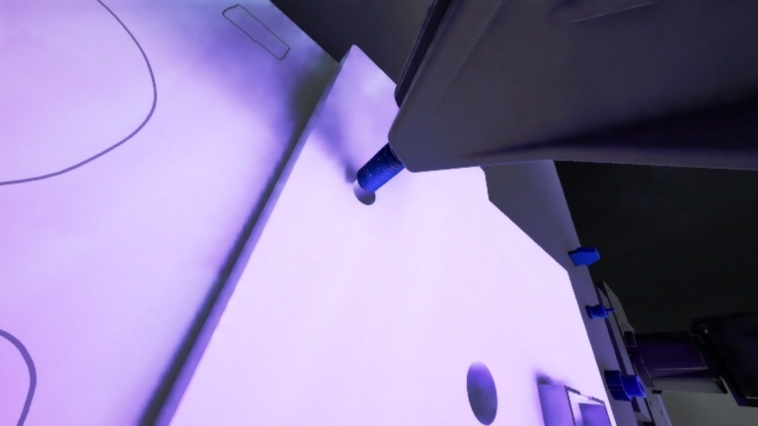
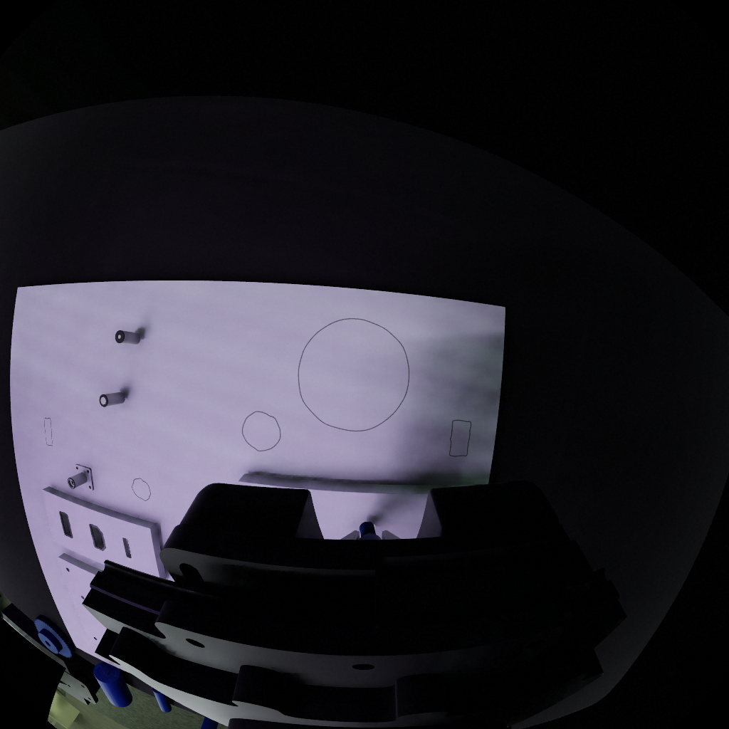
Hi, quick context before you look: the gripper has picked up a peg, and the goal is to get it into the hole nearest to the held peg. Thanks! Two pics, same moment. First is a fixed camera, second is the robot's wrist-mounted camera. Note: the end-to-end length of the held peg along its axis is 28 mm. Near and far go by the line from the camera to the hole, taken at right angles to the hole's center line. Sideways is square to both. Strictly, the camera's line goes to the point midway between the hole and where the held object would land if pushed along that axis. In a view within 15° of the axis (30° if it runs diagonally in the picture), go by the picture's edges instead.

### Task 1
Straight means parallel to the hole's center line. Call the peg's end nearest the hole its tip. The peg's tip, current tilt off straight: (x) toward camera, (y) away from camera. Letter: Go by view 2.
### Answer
y
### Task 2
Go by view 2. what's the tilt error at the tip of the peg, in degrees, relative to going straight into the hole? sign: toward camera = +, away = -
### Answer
-4.3°
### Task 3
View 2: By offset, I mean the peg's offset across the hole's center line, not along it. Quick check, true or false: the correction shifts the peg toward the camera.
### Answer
False
